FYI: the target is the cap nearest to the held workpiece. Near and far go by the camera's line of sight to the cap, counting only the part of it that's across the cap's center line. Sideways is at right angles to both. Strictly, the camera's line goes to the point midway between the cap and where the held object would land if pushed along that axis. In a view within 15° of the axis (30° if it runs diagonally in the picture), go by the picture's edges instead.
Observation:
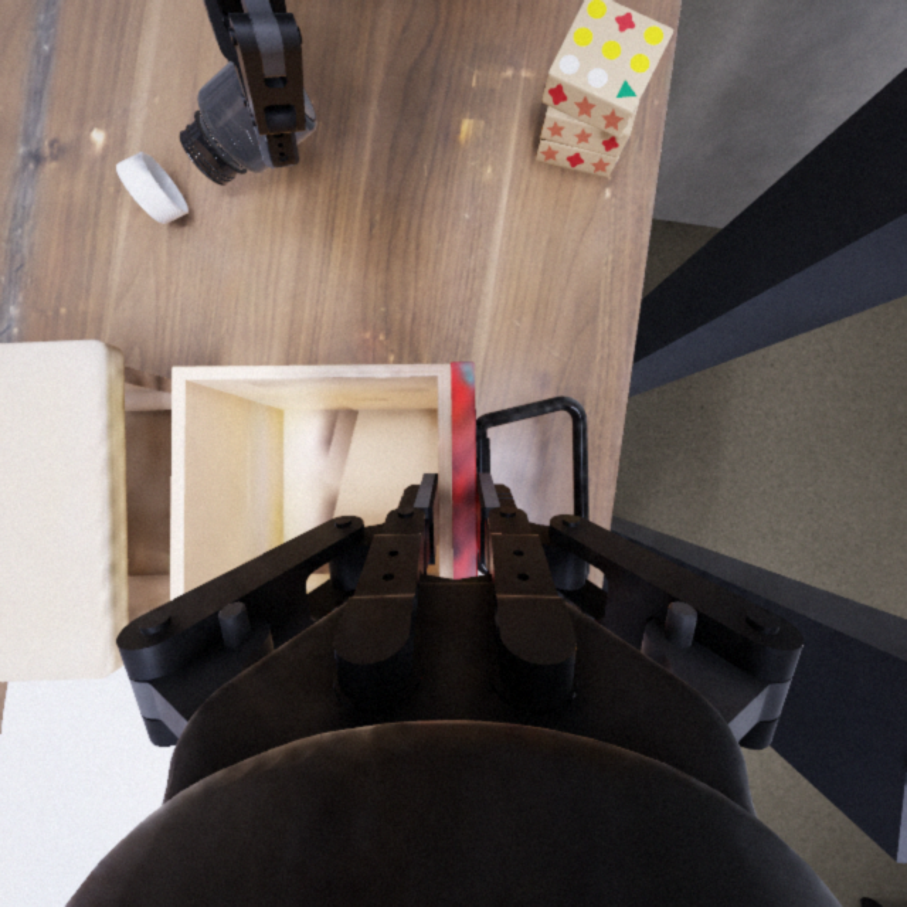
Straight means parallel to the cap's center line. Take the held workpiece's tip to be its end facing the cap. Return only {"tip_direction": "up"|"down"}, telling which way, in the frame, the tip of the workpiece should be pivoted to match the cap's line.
{"tip_direction": "up"}

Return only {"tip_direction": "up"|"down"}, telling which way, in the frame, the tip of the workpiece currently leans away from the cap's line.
{"tip_direction": "down"}

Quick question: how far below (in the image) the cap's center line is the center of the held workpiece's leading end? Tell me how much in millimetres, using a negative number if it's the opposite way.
-2.3

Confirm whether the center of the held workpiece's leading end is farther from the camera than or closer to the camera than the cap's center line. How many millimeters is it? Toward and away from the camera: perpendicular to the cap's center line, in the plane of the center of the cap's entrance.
Hard to tell from this view: somewhere between 8.0 mm closer and 7.0 mm farther. A closer look or another angle would help.

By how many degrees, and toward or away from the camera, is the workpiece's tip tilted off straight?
16 degrees, away from the camera.

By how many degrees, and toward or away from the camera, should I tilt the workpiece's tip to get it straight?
16 degrees, toward the camera.

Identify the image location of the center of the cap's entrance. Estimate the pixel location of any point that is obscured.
(166, 183)

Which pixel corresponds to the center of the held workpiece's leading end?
(203, 159)

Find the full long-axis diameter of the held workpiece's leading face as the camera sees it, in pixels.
70

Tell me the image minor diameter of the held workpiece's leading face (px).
21

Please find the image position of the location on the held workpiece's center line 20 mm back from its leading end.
(224, 141)

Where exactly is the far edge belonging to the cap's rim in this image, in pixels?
(171, 180)

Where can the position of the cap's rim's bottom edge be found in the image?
(186, 210)

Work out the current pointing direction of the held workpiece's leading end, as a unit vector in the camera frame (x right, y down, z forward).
[-0.89, 0.35, 0.31]

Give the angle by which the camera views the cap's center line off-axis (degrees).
75

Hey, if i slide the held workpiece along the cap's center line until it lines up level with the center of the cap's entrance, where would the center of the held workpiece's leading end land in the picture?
(161, 180)

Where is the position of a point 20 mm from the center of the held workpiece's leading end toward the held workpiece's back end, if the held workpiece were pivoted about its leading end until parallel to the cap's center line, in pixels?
(230, 146)

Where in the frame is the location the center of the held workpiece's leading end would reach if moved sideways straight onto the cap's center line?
(207, 163)

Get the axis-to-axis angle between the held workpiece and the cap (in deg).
18
